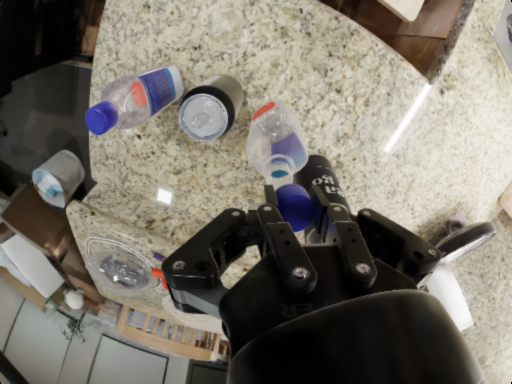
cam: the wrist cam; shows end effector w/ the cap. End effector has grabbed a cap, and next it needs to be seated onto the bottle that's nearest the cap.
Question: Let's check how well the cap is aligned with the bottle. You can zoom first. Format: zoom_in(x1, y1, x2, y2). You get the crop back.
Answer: zoom_in(220, 130, 340, 250)
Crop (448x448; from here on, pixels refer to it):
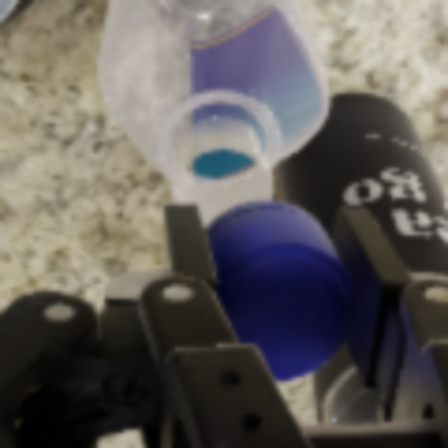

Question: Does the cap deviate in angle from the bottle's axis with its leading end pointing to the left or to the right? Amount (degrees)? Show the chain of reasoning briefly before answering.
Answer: Leading end at (260, 267)
20 mm back along its center line: (278, 313)
If it were straight, that would be at (268, 334)
The difference has a component of 11.8 px to the right
At about 5.24 px/mm, that's 11.8 / 5.24 = 2.3 mm
Its rear end leans asin(2.3 / 20) = 7° that way, so its leading end points to the left
Final answer: Left, 7 deg

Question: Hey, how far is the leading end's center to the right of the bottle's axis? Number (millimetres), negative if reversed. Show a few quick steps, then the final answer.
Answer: Leading end at (260, 267), bottle at (222, 187)
Gap along the axis ≈ 33.4 mm
Pushed straight on, it lands at (250, 178)
Its miss has a component of 28.7 px to the right
Scale that way ≈ 4.1 px/mm
Offset = 28.7 / 4.1 = 7.0 mm
Final answer: 7.0

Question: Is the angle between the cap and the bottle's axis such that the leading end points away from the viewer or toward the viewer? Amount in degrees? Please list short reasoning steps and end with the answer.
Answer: Leading end at (260, 267)
20 mm back along its center line: (278, 313)
If it were straight, that would be at (268, 334)
The difference has a component of 17.9 px toward the viewer
At about 3.75 px/mm, that's 17.9 / 3.75 = 4.8 mm
Its rear end leans asin(4.8 / 20) = 14° that way, so its leading end points away from the viewer
Final answer: Away, 14 deg

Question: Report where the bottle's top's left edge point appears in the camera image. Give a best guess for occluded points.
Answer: (170, 192)

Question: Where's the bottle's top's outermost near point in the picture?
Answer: (217, 142)

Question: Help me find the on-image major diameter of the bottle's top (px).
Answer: 103 px

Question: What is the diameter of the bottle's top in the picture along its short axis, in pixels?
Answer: 85 px

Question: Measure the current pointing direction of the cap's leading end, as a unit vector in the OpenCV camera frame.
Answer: [-0.03, -0.39, 0.92]

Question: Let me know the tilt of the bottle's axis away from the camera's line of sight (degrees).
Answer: 35 deg

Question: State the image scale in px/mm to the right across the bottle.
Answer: 4.1
